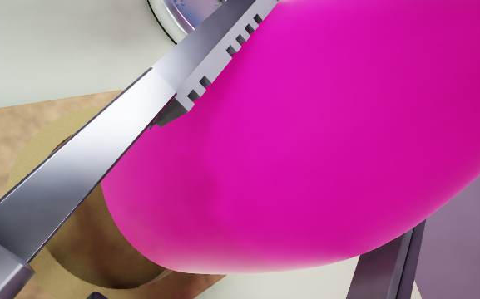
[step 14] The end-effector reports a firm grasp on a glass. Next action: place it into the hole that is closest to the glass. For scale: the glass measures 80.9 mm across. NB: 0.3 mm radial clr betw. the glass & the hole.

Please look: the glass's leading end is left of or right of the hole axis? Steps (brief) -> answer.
Leading end at (196, 170), hole at (128, 198)
Gap along the axis ≈ 39.9 mm
Pushed straight in, it lands at (158, 197)
Its miss has a component of 29.8 px right
Scale that way ≈ 1.94 px/mm
Offset = 29.8 / 1.94 = 15.4 mm
So: right
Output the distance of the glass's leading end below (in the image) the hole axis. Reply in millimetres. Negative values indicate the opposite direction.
-3.4
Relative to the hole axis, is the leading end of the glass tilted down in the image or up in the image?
up
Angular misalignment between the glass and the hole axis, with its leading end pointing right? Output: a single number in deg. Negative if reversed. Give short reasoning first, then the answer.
Leading end at (196, 170)
50 mm back along its center line: (285, 137)
If it were straight, that would be at (274, 115)
The difference has a component of 11.5 px right
At about 2.64 px/mm, that's 11.5 / 2.64 = 4.4 mm
Its back end leans asin(4.4 / 50) = 5° that way, so its leading end points left
So: -5
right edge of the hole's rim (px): (201, 211)
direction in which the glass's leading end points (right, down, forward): [-0.59, 0.25, 0.76]
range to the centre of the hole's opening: 16.8 cm
